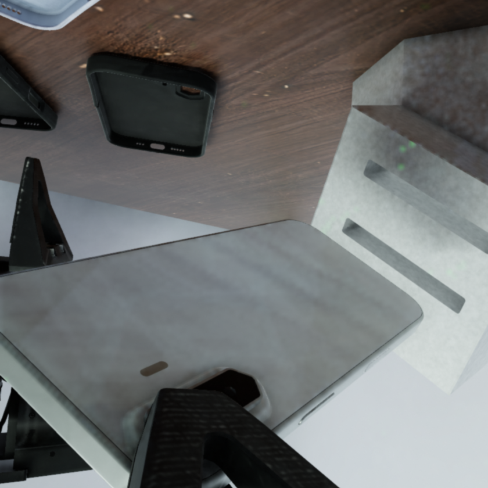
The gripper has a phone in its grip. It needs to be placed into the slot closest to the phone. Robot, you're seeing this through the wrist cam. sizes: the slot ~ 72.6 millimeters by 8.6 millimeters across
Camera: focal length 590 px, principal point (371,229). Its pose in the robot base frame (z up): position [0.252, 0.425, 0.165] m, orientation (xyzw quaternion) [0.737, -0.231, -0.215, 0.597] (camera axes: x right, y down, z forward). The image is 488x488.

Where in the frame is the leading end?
(359,268)
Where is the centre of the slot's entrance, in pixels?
(400,263)
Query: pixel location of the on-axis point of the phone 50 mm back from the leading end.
(298,294)
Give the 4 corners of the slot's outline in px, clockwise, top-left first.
(346,216), (466,299), (458,314), (341,231)
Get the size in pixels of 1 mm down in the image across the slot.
2.1
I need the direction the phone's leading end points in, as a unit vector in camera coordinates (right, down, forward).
[0.41, -0.12, 0.91]
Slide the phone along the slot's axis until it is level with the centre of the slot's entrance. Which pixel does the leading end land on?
(400,253)
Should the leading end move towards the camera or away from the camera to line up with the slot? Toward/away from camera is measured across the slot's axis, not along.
away
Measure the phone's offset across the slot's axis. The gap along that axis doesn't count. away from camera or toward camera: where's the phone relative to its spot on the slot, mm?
toward camera, 2.4 mm
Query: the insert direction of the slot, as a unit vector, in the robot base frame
[0.00, -0.94, -0.35]
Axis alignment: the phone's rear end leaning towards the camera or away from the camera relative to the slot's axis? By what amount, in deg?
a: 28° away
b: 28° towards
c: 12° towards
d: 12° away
c
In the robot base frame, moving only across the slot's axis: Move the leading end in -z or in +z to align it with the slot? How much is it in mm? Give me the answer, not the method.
+z, 4.6 mm
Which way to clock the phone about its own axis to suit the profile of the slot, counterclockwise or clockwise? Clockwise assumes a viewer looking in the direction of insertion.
counterclockwise
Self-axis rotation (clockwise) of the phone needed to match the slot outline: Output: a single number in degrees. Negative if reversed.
-4
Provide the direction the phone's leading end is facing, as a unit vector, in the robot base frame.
[-0.20, -0.93, -0.31]
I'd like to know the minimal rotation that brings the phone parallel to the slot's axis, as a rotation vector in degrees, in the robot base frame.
[2, -4, 11]
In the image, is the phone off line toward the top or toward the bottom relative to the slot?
Toward the top
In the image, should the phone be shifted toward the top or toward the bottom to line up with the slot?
Toward the bottom
